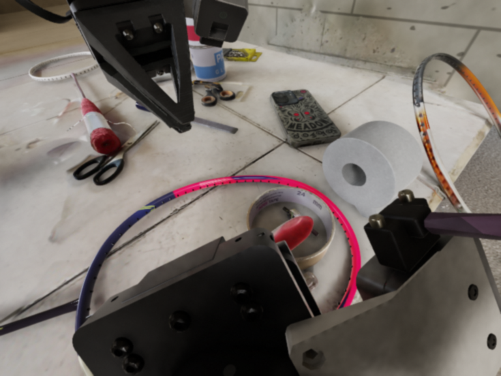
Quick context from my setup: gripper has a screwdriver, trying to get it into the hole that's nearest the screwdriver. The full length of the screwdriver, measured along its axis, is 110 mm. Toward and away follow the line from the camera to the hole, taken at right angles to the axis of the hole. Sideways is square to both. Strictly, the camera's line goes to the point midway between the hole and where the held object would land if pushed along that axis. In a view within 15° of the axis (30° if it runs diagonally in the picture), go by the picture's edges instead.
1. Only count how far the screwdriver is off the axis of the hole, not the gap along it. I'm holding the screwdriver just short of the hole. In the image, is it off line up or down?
down
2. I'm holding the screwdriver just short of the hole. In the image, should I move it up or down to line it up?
up
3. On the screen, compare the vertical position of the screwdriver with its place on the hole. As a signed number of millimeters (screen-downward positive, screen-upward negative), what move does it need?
-9 mm
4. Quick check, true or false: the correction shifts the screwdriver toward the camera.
False
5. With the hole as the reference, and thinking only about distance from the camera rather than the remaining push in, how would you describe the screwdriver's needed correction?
Further from the camera
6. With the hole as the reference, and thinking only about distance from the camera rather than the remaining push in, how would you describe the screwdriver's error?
Closer to the camera than the target
